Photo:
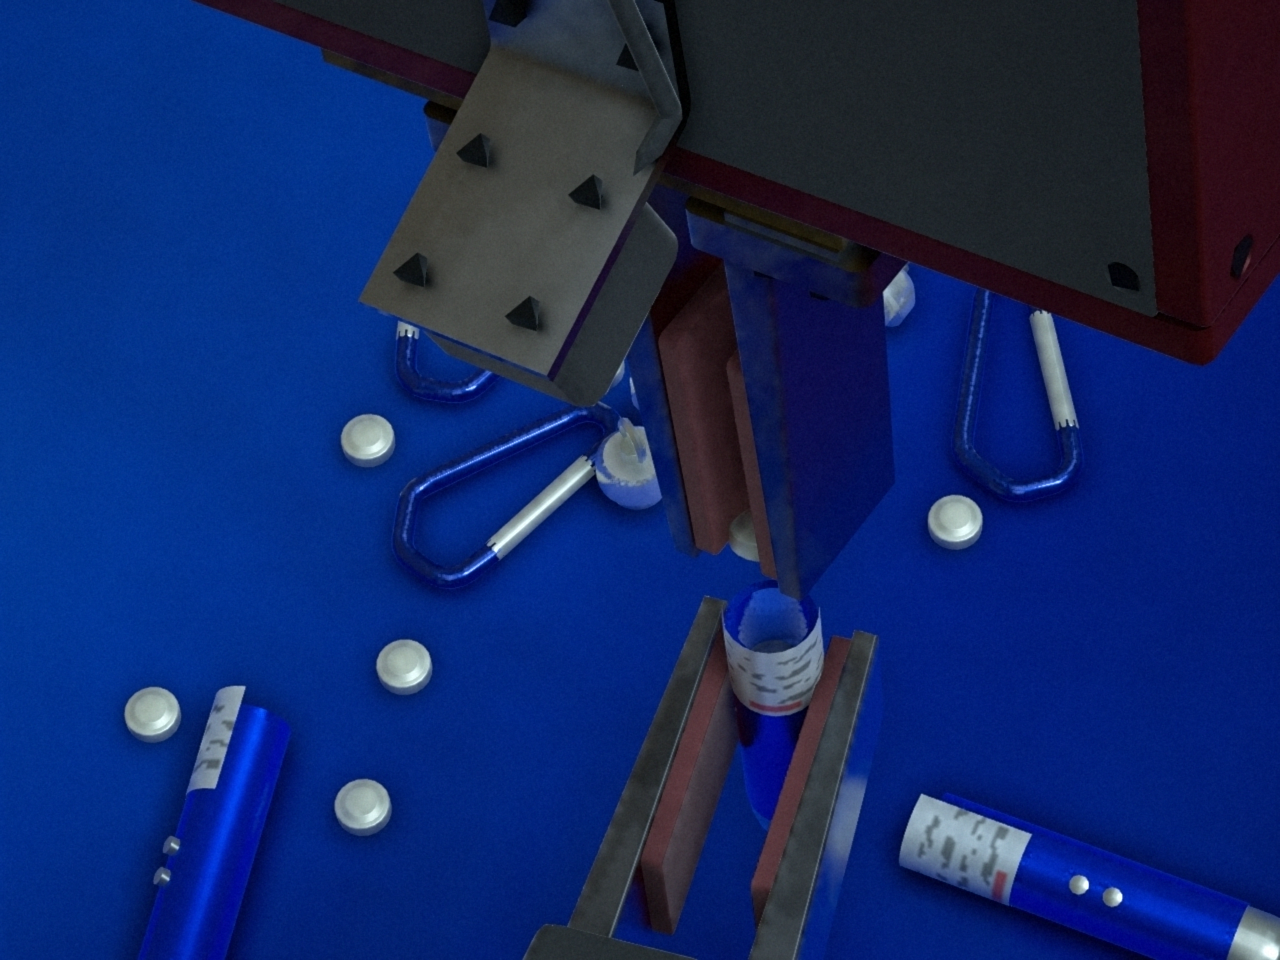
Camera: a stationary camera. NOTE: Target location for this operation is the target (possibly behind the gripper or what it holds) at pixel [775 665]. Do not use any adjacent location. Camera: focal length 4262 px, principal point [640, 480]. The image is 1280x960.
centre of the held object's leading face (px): [761, 543]
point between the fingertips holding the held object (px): [784, 510]
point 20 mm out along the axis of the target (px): [769, 598]
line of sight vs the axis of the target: 27°
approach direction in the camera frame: [0.07, 0.50, 0.87]
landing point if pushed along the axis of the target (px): [771, 651]

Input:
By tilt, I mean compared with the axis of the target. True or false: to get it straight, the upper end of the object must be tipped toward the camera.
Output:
True

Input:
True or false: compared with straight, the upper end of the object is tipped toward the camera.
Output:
False

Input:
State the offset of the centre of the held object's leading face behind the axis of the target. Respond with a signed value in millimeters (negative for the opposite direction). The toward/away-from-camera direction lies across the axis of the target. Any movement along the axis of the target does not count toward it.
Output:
2.2

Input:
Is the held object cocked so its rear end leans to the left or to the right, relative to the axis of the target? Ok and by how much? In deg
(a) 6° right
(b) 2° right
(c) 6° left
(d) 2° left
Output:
a

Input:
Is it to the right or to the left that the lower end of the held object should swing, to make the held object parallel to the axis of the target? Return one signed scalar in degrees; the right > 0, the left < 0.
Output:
6
